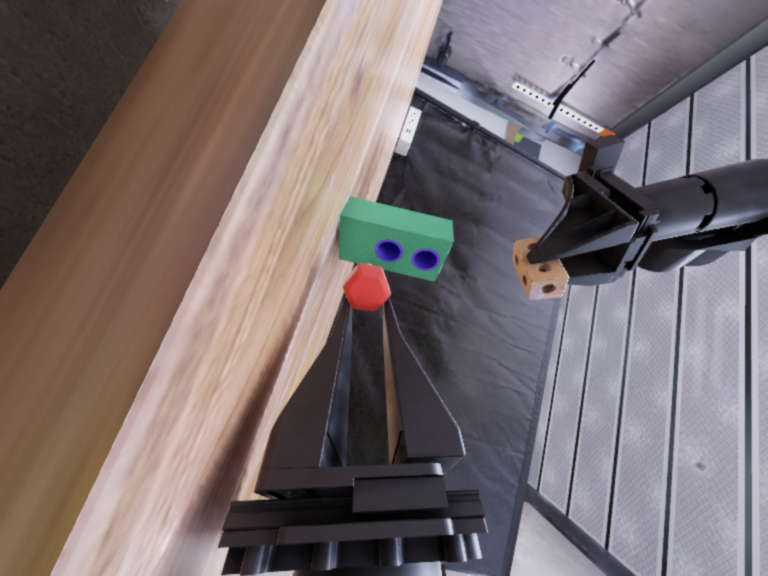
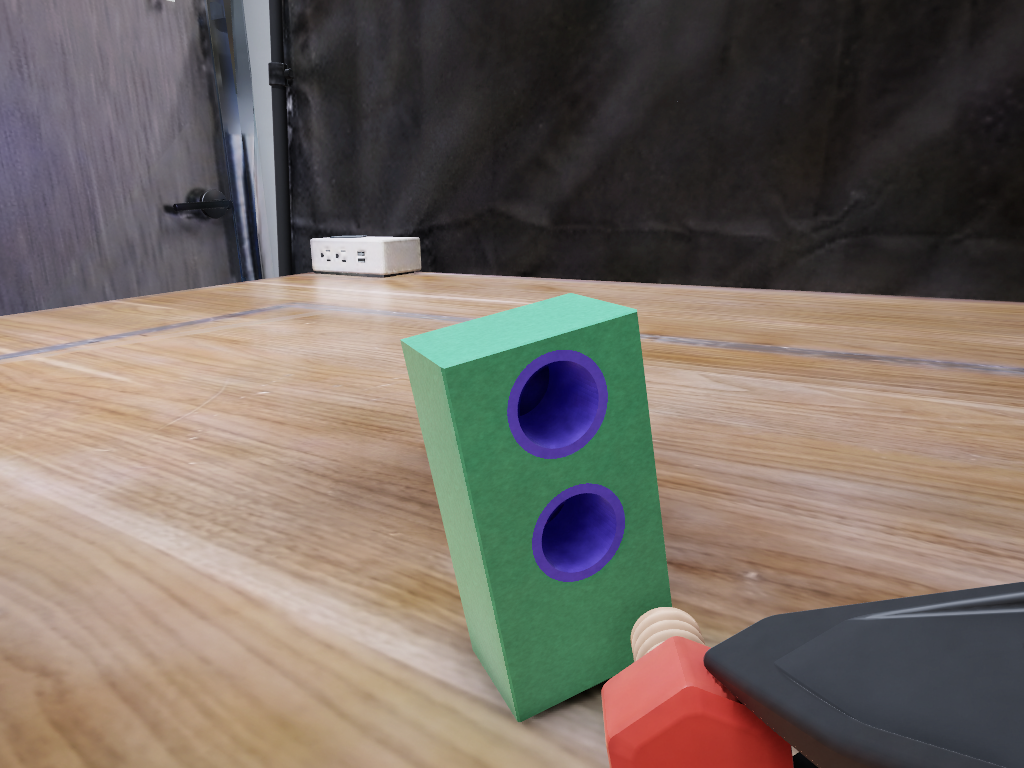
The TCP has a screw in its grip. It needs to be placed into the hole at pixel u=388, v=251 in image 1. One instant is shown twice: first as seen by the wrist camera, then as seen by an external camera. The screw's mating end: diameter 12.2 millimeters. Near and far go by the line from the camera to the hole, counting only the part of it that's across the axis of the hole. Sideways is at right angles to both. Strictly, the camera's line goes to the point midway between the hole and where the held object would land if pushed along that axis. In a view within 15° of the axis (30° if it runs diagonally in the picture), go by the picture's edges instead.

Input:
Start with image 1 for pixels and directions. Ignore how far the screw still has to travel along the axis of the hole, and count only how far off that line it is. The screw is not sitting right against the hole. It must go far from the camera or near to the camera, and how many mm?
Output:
Near to the camera, by 3.7 mm.
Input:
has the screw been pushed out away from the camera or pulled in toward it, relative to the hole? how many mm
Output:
pushed out away from the camera, 3.7 mm
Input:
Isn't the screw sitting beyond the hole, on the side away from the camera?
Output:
Yes
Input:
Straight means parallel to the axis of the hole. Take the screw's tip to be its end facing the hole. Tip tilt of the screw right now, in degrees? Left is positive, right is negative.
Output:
+7°
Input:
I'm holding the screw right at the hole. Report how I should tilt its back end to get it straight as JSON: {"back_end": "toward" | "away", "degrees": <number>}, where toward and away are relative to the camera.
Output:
{"back_end": "away", "degrees": 27}
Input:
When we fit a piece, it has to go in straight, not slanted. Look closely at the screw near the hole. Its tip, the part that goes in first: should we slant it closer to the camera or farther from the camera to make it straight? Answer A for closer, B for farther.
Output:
A
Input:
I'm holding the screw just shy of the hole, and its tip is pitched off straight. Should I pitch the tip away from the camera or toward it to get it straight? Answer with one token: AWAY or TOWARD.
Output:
TOWARD
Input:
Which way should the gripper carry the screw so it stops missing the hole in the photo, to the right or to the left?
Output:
It should carry it to the right.
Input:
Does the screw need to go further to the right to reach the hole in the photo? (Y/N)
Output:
Y
